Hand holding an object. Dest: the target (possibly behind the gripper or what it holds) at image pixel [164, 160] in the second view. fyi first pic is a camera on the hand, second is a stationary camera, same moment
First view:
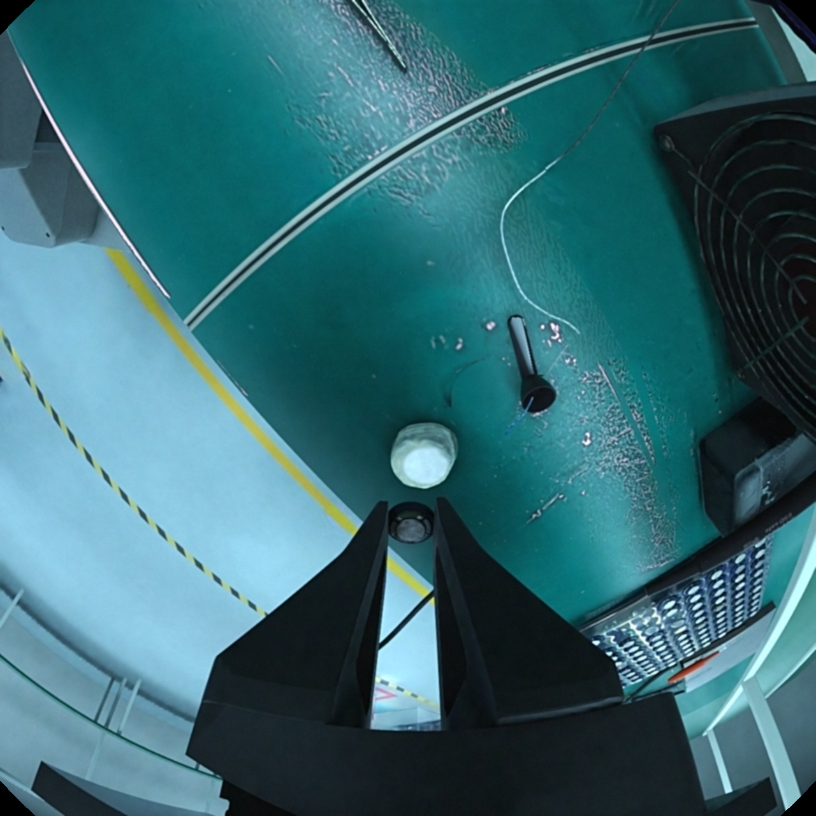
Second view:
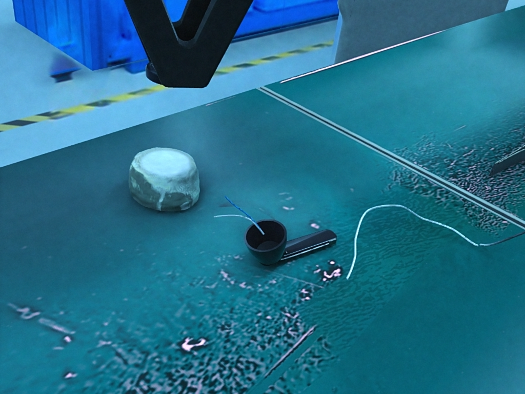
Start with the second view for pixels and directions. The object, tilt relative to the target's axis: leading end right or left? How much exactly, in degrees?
3 degrees left
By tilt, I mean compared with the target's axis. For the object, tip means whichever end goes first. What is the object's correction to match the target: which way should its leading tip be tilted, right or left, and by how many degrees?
Right, 3 degrees
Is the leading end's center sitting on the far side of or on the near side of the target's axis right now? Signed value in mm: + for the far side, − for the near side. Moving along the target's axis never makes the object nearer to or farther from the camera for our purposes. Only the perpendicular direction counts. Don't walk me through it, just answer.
5
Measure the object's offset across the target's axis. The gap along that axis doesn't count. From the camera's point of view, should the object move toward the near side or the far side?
Toward the near side.
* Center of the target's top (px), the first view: x=423, y=467
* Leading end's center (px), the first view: x=410, y=520
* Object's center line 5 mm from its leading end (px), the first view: x=410, y=531
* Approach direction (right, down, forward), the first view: [0.01, -0.47, 0.88]
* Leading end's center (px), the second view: x=169, y=76
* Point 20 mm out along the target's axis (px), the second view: x=165, y=110
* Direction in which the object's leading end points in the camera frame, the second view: [-0.17, 0.82, 0.55]
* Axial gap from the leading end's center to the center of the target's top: 30 mm
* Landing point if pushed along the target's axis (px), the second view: x=168, y=153
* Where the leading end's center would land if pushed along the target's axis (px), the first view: x=411, y=464
